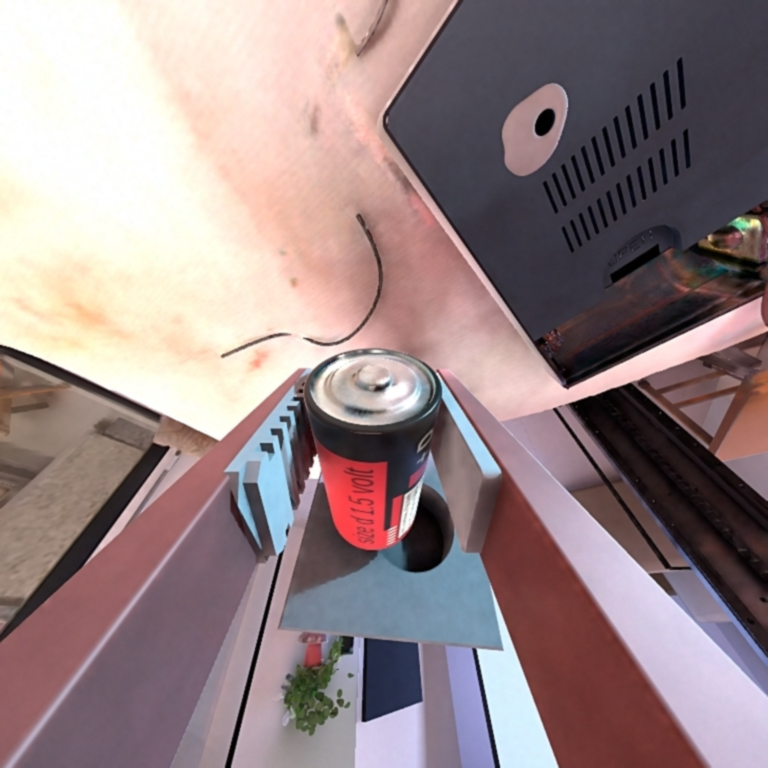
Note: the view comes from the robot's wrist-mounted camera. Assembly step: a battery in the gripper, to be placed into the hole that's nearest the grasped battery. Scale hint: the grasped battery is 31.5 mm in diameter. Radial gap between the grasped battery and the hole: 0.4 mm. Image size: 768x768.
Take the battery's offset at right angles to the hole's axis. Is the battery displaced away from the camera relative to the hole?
Yes
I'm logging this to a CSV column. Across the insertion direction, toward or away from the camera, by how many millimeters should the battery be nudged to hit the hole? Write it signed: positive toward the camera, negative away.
1.5
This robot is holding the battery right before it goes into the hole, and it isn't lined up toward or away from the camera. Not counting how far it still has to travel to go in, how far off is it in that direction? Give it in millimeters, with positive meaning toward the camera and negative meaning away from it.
-1.5 mm
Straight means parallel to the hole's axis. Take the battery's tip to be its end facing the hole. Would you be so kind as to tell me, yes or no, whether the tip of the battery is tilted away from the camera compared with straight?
No
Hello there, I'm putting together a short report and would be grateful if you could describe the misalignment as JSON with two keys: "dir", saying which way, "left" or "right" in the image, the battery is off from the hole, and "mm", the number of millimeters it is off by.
{"dir": "left", "mm": 15.3}
